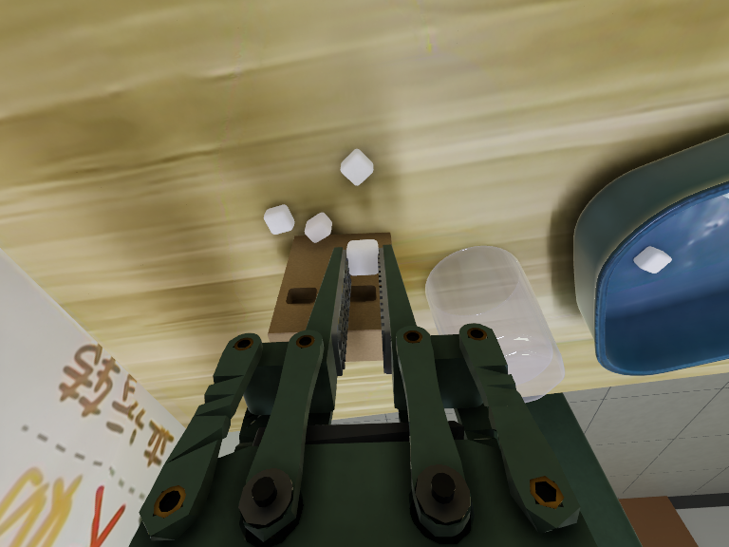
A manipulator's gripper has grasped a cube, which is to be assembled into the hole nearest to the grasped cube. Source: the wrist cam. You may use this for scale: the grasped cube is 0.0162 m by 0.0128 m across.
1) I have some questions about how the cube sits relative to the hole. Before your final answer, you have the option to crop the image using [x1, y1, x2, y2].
[300, 220, 410, 330]
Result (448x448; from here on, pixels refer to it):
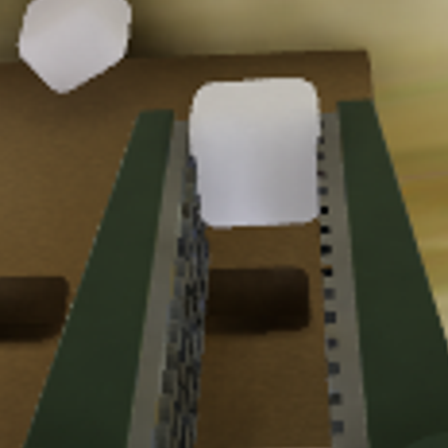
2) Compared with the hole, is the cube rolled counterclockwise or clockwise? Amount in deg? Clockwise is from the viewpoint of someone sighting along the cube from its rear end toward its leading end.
1° clockwise
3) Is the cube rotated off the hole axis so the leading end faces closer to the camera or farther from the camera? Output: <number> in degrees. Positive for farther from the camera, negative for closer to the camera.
-9
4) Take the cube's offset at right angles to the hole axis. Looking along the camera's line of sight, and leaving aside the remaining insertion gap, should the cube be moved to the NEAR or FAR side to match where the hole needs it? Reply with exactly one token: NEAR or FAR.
FAR
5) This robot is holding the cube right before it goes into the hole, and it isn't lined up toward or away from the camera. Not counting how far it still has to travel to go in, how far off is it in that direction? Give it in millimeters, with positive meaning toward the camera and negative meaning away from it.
+7 mm
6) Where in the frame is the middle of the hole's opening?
(250,299)
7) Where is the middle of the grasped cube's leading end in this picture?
(261,207)
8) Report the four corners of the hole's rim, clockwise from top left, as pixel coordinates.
(192,269), (308,265), (312,331), (189,335)
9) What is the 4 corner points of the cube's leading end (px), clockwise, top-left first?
(203,188), (319,181), (322,228), (199,235)
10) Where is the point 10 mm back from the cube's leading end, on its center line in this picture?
(256,139)
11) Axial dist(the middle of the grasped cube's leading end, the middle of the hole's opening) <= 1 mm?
no
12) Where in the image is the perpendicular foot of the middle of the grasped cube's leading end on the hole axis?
(243,177)
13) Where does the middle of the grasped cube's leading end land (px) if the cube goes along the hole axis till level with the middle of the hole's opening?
(267,331)
